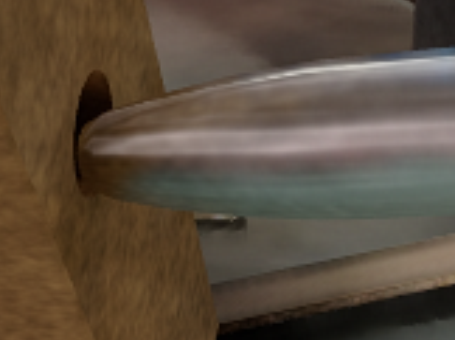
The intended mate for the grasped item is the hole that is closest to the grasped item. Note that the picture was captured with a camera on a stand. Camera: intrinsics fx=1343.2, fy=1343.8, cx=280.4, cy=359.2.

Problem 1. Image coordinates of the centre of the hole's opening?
(94, 134)

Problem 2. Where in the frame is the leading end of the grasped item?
(88, 156)

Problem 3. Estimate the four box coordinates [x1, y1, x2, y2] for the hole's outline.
[73, 69, 113, 199]

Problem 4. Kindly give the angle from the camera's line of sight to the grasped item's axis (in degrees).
60.7°

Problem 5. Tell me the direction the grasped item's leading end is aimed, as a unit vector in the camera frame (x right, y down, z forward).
[-0.93, 0.00, 0.37]

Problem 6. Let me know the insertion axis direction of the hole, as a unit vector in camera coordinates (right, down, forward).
[-0.98, -0.12, 0.15]

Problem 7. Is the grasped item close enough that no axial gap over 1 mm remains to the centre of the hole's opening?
Yes

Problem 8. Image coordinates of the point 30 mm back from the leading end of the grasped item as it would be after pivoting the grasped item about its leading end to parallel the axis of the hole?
(394, 187)

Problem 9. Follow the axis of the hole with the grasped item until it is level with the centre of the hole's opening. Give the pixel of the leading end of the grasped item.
(82, 156)

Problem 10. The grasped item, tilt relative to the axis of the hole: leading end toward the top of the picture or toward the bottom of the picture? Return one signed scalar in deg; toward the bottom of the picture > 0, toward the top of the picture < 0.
7.9

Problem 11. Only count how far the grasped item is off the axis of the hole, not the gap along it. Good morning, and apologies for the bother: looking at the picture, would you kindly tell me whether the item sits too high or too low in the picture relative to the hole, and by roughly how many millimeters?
Too low, by 2.2 mm

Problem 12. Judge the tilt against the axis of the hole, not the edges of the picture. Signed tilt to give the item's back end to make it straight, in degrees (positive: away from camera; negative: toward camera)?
+12.2°

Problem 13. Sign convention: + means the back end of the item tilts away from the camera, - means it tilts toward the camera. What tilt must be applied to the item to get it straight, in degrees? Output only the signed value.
+12.2

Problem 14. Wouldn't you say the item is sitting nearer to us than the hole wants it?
Yes

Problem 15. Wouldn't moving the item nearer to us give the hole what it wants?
No
